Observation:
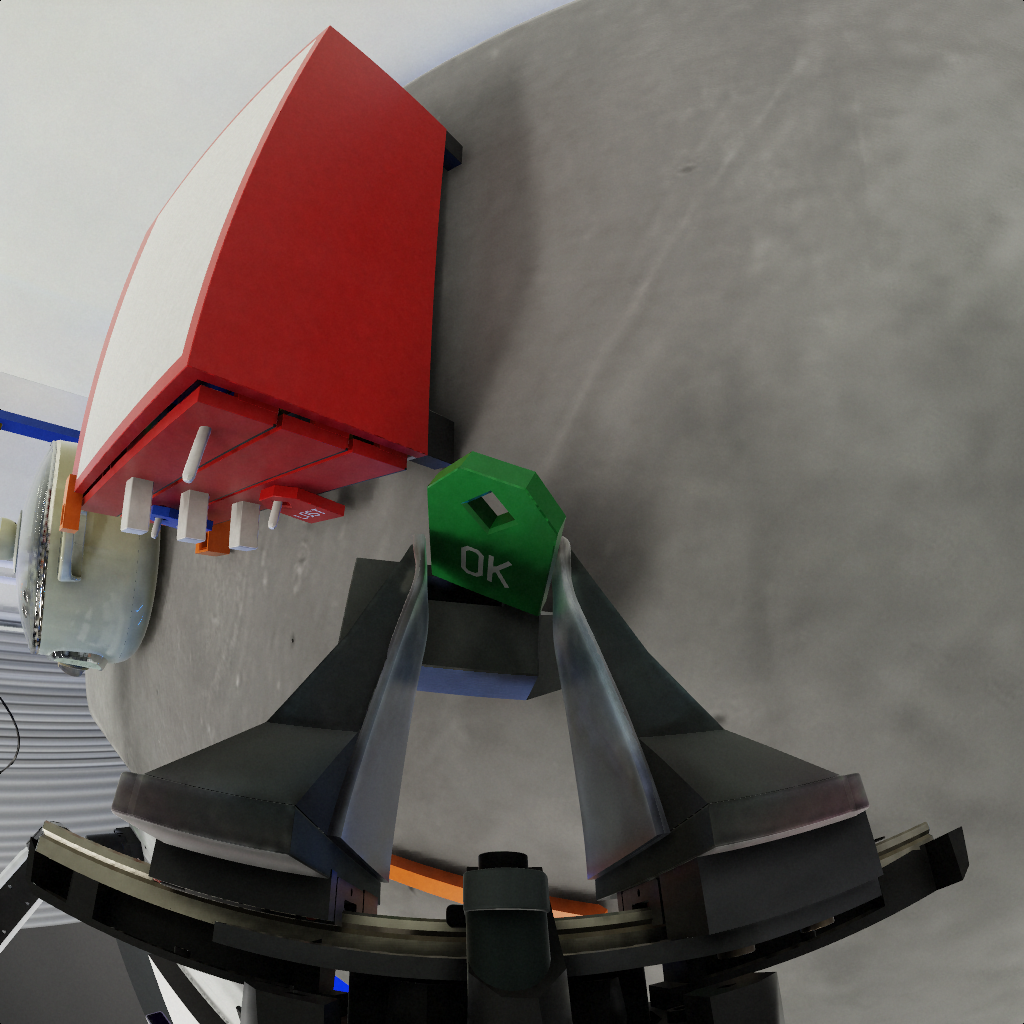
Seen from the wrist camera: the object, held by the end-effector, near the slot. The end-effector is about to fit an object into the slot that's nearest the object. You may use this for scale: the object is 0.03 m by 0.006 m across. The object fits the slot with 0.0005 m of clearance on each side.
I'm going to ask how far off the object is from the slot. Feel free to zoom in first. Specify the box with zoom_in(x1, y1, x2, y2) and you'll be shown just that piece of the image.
zoom_in(340, 350, 690, 700)
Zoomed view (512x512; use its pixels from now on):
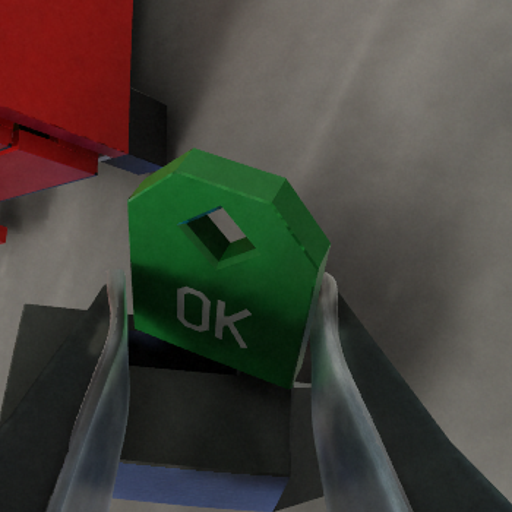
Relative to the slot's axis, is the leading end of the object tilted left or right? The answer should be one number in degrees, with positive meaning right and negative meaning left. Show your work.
Leading end at (216, 347)
30 mm back along its center line: (226, 226)
If it were straight, that would be at (225, 258)
The difference has a component of 2.9 px right
At about 7.0 px/mm, that's 2.9 / 7.0 = 0.4 mm
Its tail end leans asin(0.4 / 30) = 1° that way, so its leading end points left
=> -1
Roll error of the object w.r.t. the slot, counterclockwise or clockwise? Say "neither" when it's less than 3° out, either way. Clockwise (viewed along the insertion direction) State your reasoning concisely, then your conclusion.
Across its leading end, its midline runs from (141, 317) to (296, 377)
Matched to the slot, that would run from (132, 339) to (301, 354)
So it's rolled about 20° clockwise
=> Clockwise
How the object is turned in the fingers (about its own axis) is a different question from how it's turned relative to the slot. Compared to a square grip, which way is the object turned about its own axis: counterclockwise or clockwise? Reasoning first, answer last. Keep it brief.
Across its leading end, its midline runs from (141, 317) to (296, 377)
Square in the fingers, that would run from (131, 344) to (301, 349)
So it's rolled about 24° clockwise
=> Clockwise
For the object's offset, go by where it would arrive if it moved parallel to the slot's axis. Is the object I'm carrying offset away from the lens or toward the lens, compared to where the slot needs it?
It's offset toward the lens.
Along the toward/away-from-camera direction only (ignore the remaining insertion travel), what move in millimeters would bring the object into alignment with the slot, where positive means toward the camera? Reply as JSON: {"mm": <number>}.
{"mm": -1.8}
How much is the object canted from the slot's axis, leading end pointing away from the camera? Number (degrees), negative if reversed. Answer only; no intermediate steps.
-11
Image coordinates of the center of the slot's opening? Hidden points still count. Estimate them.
(157, 350)
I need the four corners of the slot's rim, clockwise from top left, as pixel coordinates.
(77, 324), (242, 340), (240, 375), (71, 359)
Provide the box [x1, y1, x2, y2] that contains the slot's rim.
[71, 324, 242, 375]
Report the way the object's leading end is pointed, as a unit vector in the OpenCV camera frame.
[-0.08, 0.70, 0.71]
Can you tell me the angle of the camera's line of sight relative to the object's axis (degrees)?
36°
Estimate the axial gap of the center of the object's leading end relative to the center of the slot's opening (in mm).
5.3 mm
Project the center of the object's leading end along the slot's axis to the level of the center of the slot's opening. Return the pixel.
(215, 359)
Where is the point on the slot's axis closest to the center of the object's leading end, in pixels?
(156, 338)
